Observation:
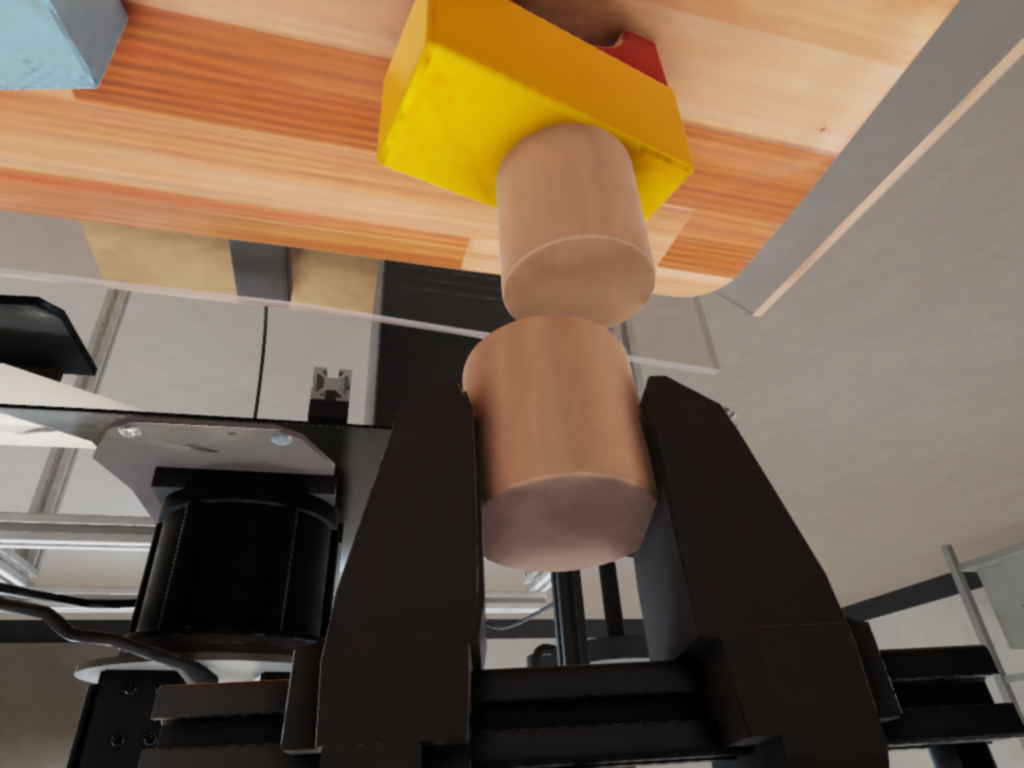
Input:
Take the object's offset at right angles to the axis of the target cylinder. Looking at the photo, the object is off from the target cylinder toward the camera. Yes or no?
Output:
No
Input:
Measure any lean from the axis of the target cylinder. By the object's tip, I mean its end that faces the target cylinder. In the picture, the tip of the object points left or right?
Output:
left
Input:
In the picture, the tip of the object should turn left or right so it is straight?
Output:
right
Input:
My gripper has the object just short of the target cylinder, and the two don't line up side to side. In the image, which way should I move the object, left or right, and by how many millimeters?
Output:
Right, 7.7 mm
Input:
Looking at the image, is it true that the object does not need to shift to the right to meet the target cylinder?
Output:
No
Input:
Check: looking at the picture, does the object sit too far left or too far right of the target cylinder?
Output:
Too far left
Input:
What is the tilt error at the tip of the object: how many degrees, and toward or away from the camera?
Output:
10° away from the camera
